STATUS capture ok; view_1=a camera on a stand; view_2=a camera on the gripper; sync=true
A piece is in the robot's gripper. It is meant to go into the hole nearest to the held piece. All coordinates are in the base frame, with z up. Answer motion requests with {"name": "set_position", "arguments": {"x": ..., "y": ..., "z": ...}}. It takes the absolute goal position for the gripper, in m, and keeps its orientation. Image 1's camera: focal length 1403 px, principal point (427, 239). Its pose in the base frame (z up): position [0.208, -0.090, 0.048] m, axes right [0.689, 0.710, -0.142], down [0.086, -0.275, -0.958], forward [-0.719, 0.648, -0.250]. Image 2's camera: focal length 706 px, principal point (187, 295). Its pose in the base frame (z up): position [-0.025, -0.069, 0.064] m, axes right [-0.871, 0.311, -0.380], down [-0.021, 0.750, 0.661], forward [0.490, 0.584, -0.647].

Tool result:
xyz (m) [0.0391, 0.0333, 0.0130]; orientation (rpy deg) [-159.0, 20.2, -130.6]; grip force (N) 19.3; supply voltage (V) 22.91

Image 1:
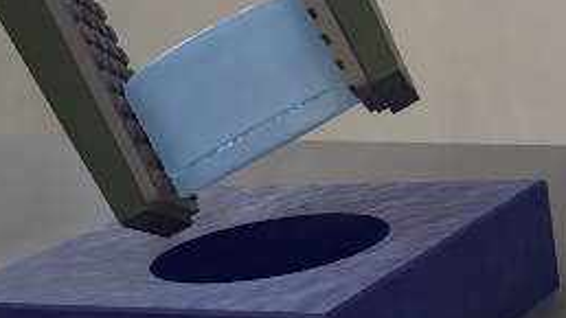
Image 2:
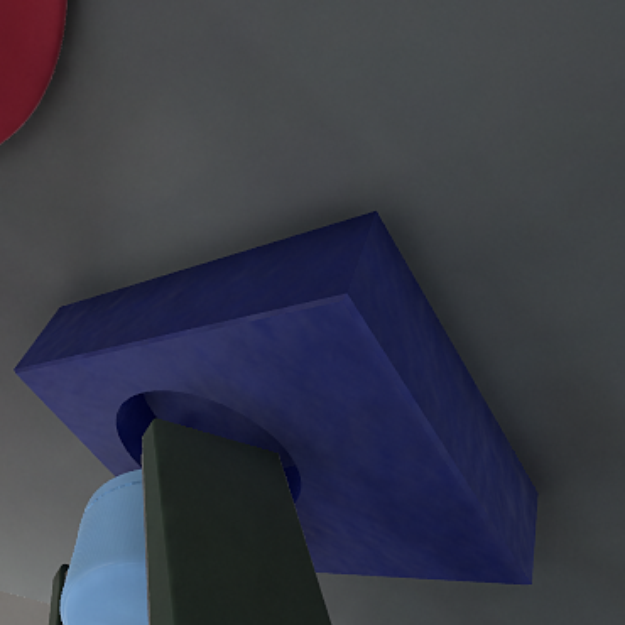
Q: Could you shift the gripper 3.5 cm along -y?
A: {"name": "set_position", "arguments": {"x": 0.0391, "y": -0.0017, "z": 0.0130}}
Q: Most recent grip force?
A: 19.3 N
